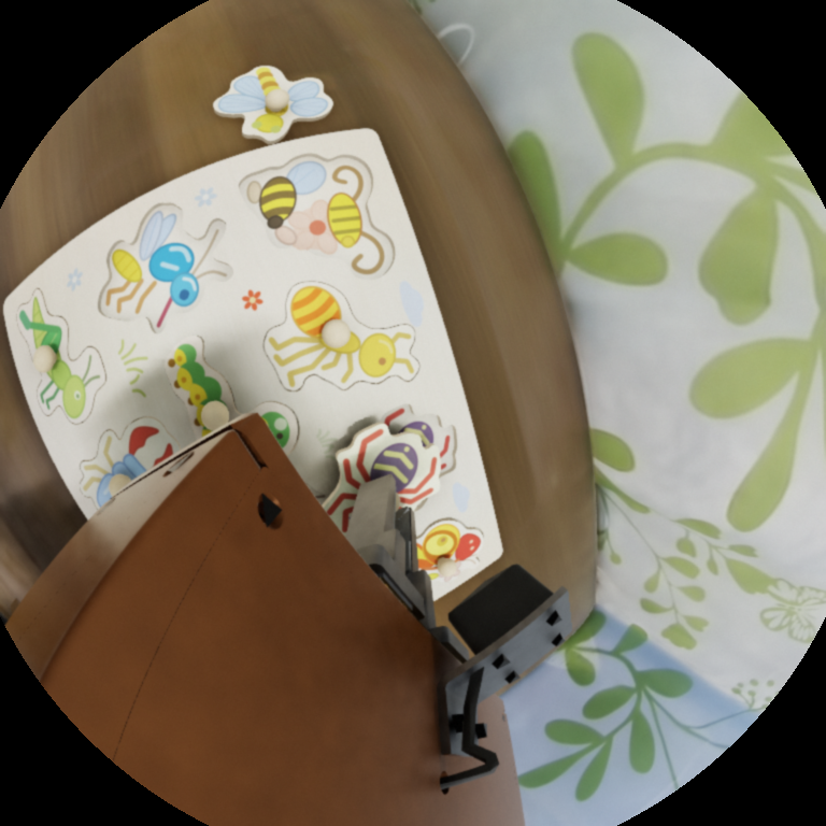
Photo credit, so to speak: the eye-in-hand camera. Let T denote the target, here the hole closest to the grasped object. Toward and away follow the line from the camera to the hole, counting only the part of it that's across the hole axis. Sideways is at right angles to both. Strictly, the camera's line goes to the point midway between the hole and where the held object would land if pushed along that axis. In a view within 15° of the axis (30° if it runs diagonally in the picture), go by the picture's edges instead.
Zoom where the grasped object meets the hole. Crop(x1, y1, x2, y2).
crop(200, 380, 540, 720)
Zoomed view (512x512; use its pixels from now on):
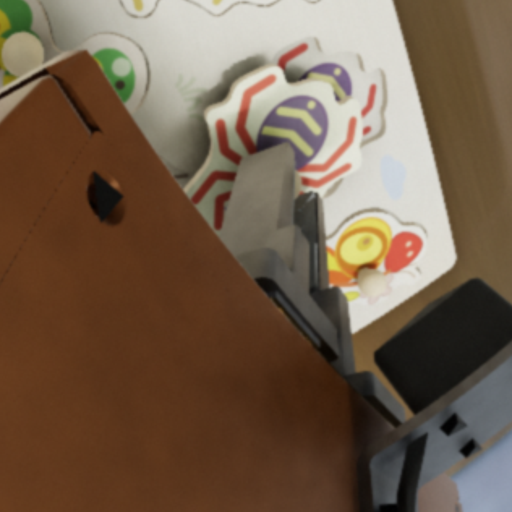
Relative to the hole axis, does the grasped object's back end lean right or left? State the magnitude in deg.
right, 1.0°
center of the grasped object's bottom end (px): (276, 159)
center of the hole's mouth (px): (313, 127)
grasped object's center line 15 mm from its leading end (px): (294, 178)
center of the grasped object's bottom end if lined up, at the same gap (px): (325, 138)
